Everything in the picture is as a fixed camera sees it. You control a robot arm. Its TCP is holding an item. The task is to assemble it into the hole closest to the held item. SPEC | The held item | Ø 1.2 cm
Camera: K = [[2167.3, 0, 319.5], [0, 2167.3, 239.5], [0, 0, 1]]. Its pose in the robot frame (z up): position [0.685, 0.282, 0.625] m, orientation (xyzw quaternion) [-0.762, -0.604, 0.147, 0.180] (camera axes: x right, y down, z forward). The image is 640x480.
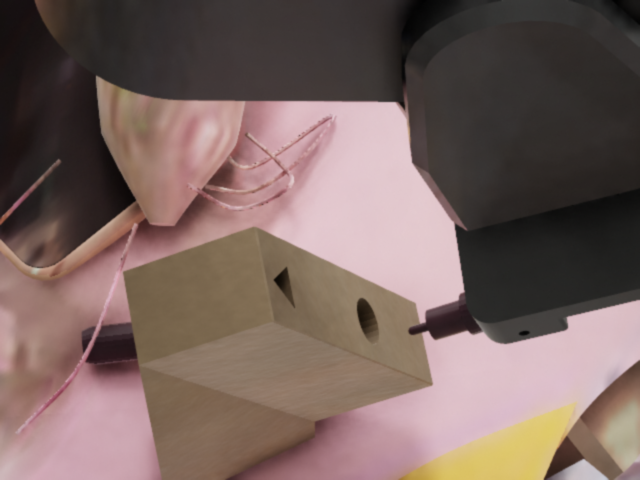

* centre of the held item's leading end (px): (408, 332)
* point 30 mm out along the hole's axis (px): (466, 289)
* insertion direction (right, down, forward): [-0.88, 0.30, 0.36]
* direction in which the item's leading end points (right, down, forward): [-0.88, 0.29, 0.36]
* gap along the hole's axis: 10.5 mm
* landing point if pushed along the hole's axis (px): (374, 342)
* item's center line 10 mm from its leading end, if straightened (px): (441, 321)
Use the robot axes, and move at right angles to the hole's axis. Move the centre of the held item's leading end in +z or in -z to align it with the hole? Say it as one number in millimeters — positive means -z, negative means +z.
-2.2
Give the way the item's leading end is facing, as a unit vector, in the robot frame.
[-0.11, -0.89, -0.45]
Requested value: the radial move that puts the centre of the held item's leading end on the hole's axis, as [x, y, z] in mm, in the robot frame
[-5.9, -0.5, 2.2]
